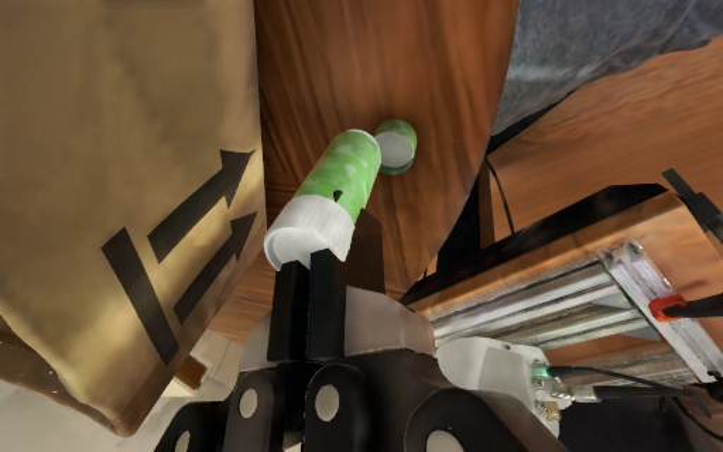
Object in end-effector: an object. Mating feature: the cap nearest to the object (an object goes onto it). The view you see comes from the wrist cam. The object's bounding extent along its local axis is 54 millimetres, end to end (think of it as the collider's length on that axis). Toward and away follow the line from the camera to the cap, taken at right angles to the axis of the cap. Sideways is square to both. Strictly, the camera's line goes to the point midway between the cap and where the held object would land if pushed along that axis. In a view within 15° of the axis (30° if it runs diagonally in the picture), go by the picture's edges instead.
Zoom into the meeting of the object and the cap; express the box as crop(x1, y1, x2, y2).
crop(260, 20, 550, 310)
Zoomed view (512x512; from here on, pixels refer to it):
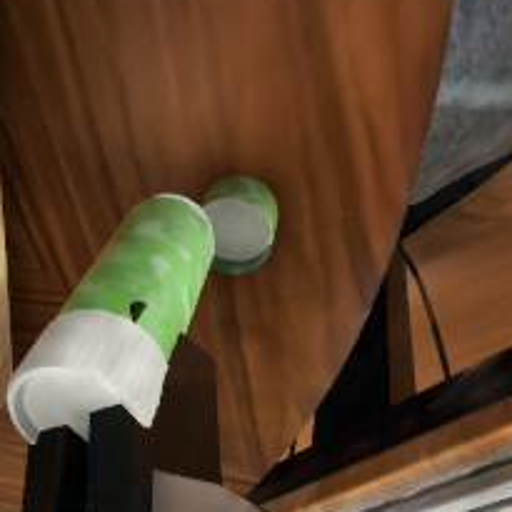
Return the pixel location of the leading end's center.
(173, 231)
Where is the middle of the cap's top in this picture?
(233, 227)
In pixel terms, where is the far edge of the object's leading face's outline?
(160, 264)
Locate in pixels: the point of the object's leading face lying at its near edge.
(187, 195)
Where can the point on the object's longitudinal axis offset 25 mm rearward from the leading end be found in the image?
(138, 299)
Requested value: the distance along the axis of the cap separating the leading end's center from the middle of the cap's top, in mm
18
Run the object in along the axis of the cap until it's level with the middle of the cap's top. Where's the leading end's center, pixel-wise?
(192, 194)
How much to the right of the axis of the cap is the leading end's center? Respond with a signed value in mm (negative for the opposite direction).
-11
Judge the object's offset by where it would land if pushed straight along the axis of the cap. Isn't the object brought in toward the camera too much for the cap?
Yes
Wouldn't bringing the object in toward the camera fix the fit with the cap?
No
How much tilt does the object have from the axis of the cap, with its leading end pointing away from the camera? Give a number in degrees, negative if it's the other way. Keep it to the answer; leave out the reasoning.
0
